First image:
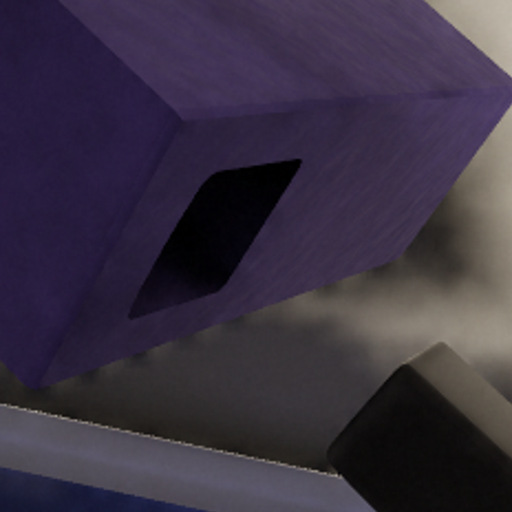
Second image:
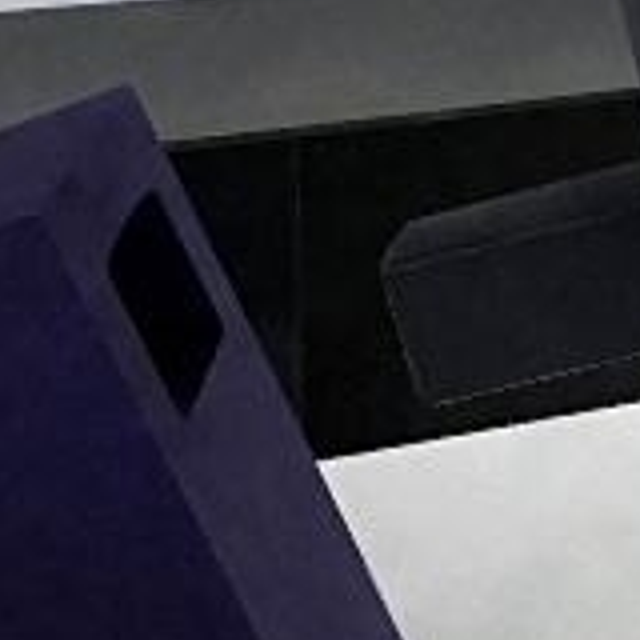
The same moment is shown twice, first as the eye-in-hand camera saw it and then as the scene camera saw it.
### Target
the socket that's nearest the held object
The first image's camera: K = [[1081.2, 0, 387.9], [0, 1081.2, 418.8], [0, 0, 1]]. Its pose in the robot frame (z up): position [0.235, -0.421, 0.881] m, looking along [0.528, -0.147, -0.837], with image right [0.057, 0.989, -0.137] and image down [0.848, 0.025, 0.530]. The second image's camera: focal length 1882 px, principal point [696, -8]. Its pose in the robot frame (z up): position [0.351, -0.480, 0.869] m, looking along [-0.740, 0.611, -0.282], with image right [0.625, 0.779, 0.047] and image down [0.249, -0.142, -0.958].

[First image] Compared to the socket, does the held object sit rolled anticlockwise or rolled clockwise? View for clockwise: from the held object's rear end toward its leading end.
clockwise
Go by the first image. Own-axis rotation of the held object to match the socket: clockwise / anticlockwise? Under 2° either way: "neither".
anticlockwise
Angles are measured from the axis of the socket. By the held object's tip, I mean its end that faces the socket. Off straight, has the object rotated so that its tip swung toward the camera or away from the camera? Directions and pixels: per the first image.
Toward the camera
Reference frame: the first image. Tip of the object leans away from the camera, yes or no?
No
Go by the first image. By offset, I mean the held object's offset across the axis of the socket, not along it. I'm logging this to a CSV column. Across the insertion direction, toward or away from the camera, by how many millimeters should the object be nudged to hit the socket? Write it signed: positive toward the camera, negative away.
5
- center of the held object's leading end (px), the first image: [380, 395]
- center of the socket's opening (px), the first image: [214, 238]
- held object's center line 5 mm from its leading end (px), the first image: [438, 449]
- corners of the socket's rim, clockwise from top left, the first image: [206, 173], [305, 157], [222, 290], [119, 323]
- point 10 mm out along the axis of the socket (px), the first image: [331, 351]
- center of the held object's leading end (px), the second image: [412, 312]
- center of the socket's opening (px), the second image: [167, 298]
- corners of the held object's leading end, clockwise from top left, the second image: [402, 218], [446, 355], [422, 413], [373, 265]
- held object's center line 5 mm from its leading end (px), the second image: [499, 289]
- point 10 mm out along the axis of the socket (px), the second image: [333, 237]
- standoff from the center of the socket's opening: 13 mm
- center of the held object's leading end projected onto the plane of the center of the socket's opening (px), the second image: [193, 391]
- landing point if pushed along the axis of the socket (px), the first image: [238, 258]
